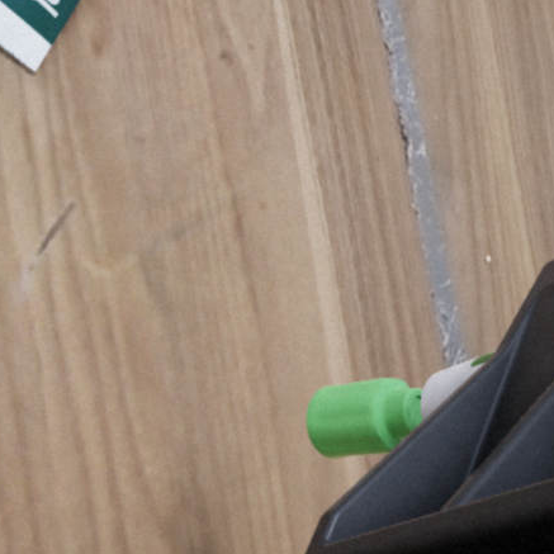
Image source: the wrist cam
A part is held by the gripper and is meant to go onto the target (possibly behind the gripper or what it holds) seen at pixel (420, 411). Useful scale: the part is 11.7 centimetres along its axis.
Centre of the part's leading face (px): (451, 412)
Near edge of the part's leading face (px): (419, 417)
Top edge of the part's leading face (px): (443, 370)
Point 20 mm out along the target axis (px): (495, 402)
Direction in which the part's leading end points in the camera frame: [-0.60, 0.33, 0.73]
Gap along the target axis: 15 mm
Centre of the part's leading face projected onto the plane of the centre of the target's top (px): (397, 418)
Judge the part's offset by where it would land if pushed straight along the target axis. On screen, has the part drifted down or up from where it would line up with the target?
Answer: Down
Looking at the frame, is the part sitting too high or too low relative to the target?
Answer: Too low
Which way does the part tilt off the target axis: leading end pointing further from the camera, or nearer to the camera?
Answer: Further
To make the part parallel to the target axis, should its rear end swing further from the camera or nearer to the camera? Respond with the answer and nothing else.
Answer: Further
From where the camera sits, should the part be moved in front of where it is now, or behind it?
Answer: behind
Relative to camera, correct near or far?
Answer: Far
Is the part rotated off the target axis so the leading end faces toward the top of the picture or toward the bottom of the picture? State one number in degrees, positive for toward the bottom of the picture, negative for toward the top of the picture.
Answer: 7
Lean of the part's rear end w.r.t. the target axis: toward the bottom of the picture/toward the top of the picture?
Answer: Up
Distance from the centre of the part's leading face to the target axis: 8 mm
